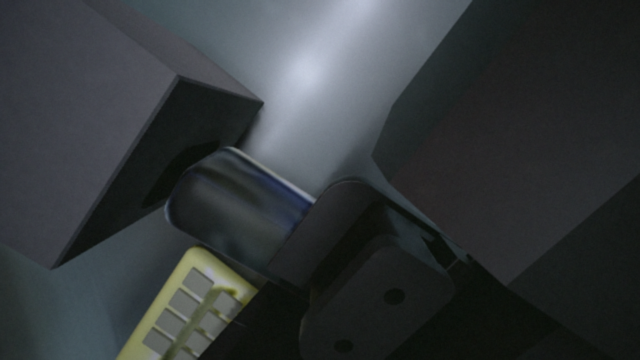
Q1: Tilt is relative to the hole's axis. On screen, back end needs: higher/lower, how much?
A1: Lower, 4°

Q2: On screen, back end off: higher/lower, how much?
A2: Higher, 4°

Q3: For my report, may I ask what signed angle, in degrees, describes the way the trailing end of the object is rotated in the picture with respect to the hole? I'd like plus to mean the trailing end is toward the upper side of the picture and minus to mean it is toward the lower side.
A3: +4°
